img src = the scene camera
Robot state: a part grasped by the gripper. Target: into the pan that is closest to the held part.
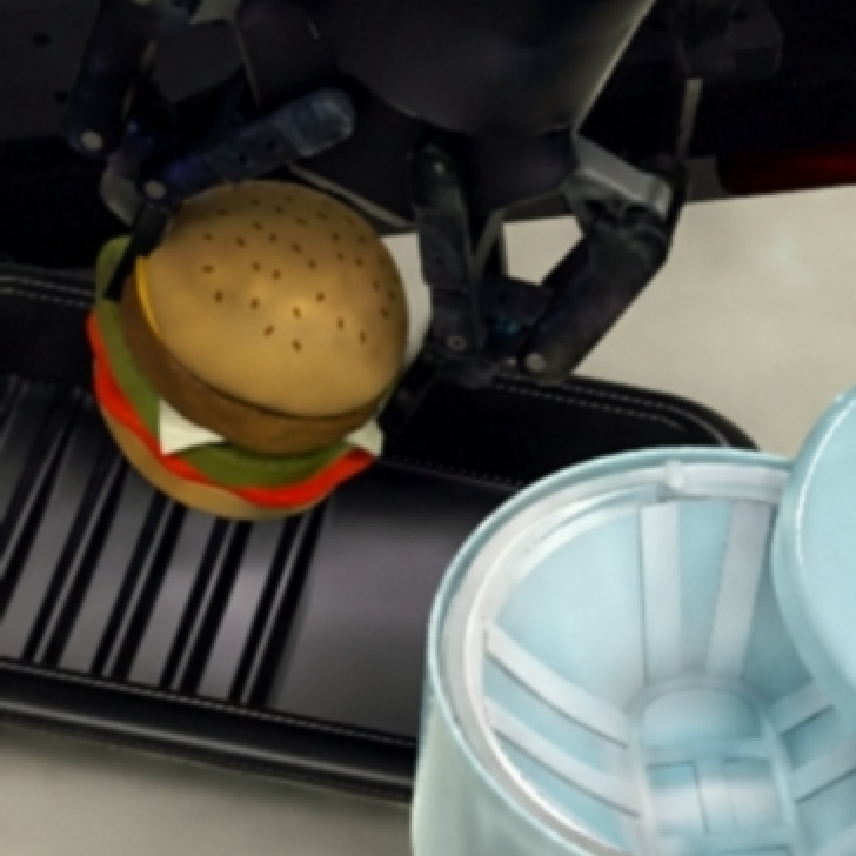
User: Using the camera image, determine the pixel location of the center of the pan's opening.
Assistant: (285, 518)
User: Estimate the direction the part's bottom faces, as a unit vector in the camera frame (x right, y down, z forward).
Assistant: [-0.42, 0.55, 0.72]
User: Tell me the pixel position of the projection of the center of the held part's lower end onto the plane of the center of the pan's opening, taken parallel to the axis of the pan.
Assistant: (217, 461)
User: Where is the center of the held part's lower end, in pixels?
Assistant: (220, 409)
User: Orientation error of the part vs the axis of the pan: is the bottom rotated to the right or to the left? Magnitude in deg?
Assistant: Left, 17 degrees
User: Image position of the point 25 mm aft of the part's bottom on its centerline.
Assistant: (252, 350)
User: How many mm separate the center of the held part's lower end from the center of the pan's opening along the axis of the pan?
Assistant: 18 mm
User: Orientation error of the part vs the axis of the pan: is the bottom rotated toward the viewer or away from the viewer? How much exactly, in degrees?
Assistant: Away, 8 degrees
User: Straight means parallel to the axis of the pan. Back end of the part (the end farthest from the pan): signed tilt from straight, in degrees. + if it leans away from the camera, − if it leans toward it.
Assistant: -8°
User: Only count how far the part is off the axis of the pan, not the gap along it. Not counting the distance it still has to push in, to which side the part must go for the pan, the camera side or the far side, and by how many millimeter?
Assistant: To the camera side, 19 mm.
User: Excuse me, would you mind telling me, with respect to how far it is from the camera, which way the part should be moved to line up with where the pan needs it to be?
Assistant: Nearer the camera
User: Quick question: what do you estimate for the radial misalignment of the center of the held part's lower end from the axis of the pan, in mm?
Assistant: 26 mm
